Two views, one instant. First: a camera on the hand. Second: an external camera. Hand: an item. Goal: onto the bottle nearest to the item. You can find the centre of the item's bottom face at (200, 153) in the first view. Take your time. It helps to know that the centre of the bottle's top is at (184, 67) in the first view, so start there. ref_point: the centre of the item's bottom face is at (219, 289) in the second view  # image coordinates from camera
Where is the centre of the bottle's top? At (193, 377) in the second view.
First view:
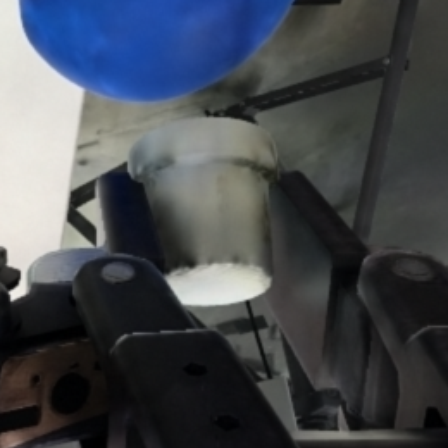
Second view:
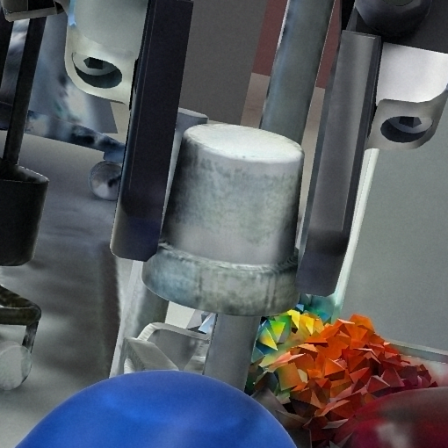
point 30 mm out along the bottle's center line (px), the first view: (214, 205)
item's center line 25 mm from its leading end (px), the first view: (213, 287)
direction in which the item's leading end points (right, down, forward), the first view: [0.01, -0.89, 0.45]
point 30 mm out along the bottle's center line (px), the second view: (234, 198)
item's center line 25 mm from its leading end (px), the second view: (244, 139)
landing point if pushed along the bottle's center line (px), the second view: (198, 385)
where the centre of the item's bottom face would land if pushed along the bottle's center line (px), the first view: (185, 84)
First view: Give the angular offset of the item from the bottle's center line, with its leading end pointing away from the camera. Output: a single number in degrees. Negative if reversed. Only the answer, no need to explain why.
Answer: -6
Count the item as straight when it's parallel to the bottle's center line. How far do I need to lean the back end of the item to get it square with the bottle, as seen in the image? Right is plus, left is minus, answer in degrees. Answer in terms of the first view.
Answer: 5°
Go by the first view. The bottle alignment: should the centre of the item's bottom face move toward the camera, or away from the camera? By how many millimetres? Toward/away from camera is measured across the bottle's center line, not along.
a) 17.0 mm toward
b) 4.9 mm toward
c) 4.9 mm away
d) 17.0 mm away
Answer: b
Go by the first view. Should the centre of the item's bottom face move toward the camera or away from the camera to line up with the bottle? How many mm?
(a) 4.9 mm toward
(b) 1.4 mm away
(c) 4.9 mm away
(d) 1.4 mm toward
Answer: a
